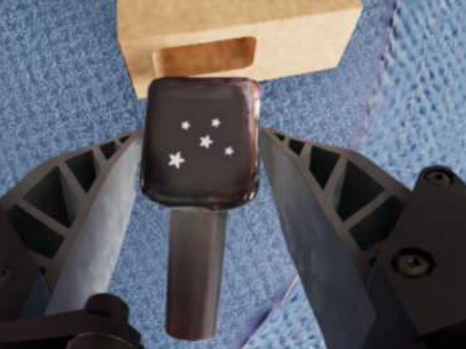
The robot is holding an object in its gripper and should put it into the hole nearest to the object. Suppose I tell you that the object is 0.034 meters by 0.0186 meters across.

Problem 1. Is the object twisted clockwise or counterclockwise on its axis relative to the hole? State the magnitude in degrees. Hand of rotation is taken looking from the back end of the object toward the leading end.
counterclockwise, 8°
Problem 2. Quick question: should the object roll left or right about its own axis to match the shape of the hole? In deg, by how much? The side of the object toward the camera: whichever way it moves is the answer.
right, 8°
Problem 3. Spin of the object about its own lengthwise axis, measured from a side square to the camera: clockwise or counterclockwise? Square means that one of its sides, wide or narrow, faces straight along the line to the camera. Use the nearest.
counterclockwise
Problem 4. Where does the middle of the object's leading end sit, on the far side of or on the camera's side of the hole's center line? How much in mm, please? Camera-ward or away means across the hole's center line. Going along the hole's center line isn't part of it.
camera's side, 4.5 mm
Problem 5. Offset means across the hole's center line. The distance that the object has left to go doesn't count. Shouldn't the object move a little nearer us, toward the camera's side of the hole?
No
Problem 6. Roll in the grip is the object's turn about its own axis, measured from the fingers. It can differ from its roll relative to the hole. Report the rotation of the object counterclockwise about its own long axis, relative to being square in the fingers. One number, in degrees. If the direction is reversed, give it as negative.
8
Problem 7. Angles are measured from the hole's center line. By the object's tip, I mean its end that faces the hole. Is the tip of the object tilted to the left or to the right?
The tip is tilted to the right.
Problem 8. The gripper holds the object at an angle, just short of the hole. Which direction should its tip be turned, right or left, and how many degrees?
Left, 13 degrees
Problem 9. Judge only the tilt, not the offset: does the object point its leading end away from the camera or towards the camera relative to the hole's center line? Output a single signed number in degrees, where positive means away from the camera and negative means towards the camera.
-13
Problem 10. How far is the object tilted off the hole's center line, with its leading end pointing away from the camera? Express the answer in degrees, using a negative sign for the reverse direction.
-13
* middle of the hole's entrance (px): (205,59)
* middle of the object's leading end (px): (206,84)
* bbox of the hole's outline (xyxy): [151, 34, 258, 80]
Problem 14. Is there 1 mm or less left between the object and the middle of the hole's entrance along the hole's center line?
no
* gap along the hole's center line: 12.4 mm
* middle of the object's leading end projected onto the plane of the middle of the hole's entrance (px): (199,52)
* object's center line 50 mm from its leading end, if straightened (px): (235,244)
